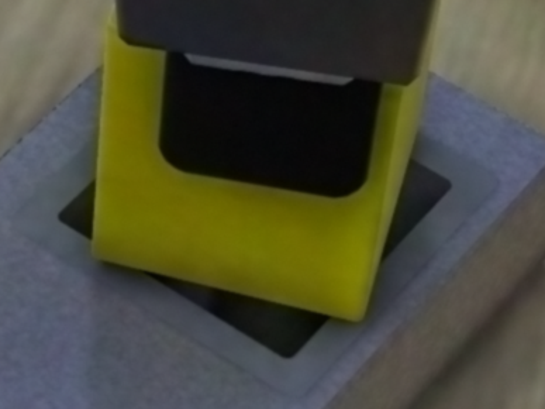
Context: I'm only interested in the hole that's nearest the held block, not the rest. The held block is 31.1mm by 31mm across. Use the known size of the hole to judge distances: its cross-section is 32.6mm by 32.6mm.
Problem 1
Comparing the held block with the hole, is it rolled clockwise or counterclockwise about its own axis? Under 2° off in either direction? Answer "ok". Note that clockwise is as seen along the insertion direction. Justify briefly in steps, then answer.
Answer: Across its leading end, its midline runs from [126, 155] to [391, 219]
Matched to the hole, that would run from [150, 120] to [370, 255]
So it's rolled about 22° counterclockwise
=> counterclockwise

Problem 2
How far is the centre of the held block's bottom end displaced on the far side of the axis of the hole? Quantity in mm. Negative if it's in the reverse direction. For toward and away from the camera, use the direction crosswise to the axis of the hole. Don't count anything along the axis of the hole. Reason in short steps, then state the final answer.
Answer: Leading end at [258, 187], hole at [256, 200]
Gap along the axis ≈ 1.5 mm
Pushed straight in, it lands at [258, 195]
Its miss has a component of 4.8 px away from the camera
Scale that way ≈ 6.71 px/mm
Offset = 4.8 / 6.71 = 0.7 mm
=> 0.7
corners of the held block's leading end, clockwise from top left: [161, 59], [419, 121], [361, 323], [89, 257]
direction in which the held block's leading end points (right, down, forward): [-0.10, 0.66, 0.75]
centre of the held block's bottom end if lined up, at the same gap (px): [257, 192]
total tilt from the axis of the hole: 2°
